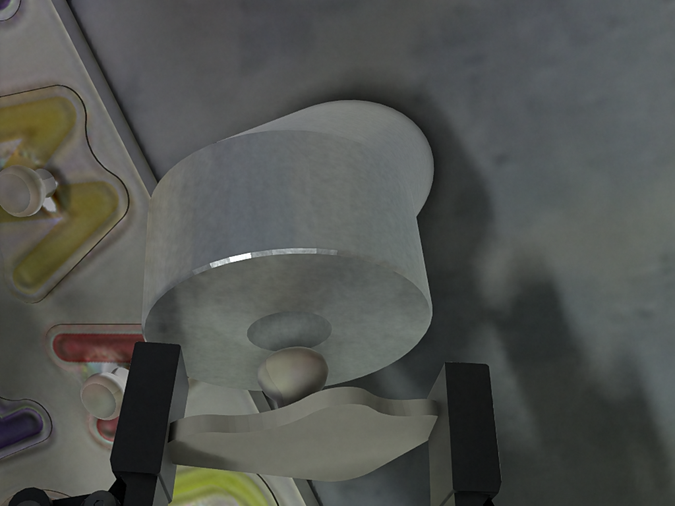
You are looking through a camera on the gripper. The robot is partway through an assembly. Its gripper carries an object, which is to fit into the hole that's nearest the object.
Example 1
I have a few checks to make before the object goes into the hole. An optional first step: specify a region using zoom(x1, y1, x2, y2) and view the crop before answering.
zoom(190, 270, 380, 460)
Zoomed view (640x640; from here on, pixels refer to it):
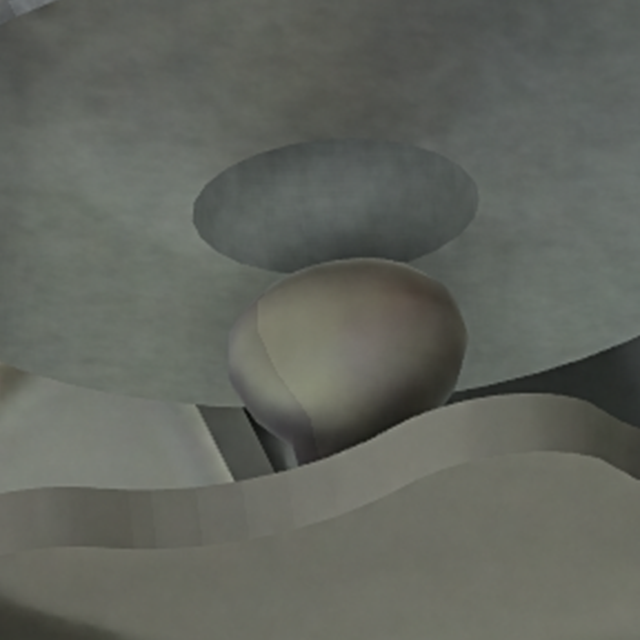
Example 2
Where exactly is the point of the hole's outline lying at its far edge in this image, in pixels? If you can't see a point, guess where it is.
[340, 274]
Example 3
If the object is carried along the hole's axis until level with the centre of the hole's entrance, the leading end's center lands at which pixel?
[333, 228]
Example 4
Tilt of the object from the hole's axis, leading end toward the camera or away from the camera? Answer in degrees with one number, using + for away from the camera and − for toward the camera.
1.5
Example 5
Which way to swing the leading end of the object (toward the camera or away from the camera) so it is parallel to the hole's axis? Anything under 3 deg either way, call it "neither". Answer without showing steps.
neither
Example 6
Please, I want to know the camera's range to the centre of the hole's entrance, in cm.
14.0 cm
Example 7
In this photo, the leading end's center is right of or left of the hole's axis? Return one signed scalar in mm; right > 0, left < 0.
-0.2
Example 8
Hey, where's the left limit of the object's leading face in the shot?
[236, 304]
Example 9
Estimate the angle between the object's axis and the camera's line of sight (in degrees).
62.3 deg
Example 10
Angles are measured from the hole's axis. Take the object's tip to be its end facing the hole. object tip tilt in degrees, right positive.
-5.4
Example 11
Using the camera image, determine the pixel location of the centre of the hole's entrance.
[336, 209]
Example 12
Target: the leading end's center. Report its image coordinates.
[337, 288]
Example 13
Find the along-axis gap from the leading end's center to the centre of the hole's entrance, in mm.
3.6 mm
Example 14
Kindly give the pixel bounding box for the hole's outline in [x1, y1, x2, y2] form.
[192, 138, 479, 275]
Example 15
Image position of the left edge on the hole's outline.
[192, 219]
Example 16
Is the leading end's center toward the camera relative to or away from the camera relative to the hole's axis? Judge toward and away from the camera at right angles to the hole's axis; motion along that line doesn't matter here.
Away
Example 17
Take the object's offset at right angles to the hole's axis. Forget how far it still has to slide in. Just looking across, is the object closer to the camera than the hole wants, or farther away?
farther away
